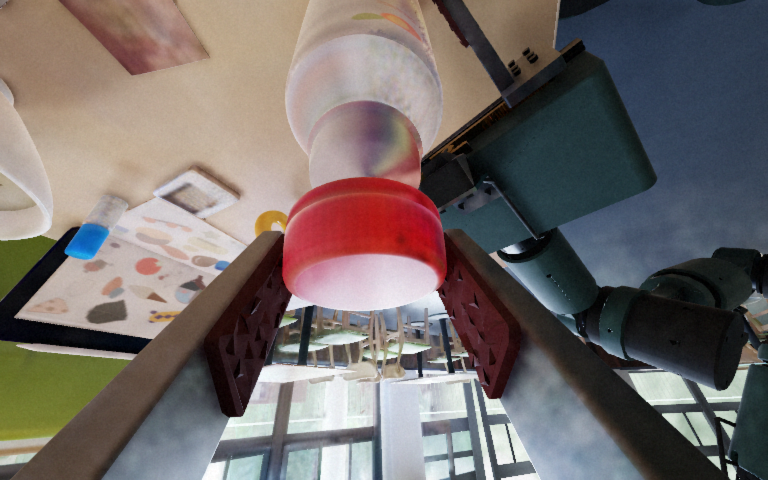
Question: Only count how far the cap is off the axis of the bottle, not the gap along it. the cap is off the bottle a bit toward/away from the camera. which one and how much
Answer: toward, 1.5 mm

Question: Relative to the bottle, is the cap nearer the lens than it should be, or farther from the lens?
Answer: Nearer

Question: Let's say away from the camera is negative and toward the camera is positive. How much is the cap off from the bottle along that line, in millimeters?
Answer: +1.5 mm
